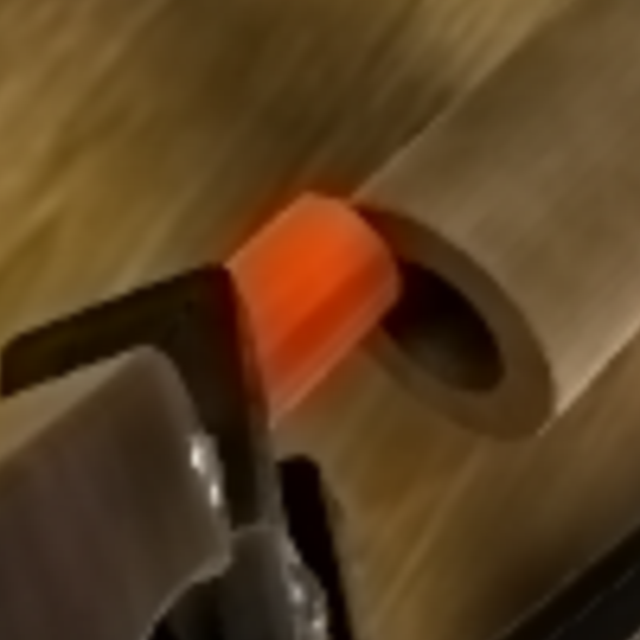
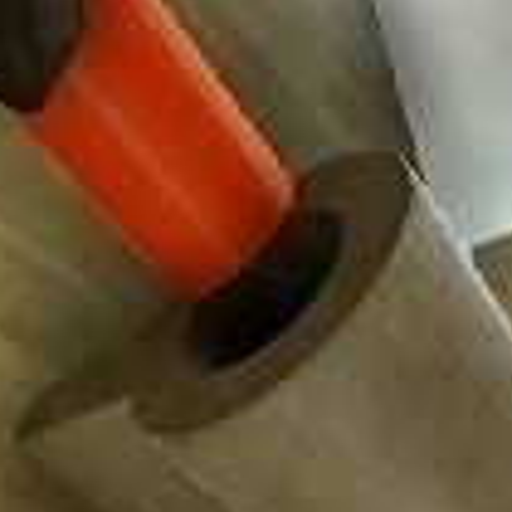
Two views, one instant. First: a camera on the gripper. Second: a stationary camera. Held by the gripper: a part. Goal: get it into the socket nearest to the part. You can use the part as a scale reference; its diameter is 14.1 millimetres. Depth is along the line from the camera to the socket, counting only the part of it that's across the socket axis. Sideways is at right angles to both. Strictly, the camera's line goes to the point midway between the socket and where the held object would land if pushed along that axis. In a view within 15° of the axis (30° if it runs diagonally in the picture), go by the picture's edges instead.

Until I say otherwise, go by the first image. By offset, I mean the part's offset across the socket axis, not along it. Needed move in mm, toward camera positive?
2 mm
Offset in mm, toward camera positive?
-2 mm
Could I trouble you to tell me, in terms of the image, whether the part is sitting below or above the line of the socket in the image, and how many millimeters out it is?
Above, 11 mm
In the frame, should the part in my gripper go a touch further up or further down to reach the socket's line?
down
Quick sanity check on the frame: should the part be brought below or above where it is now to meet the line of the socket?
Below
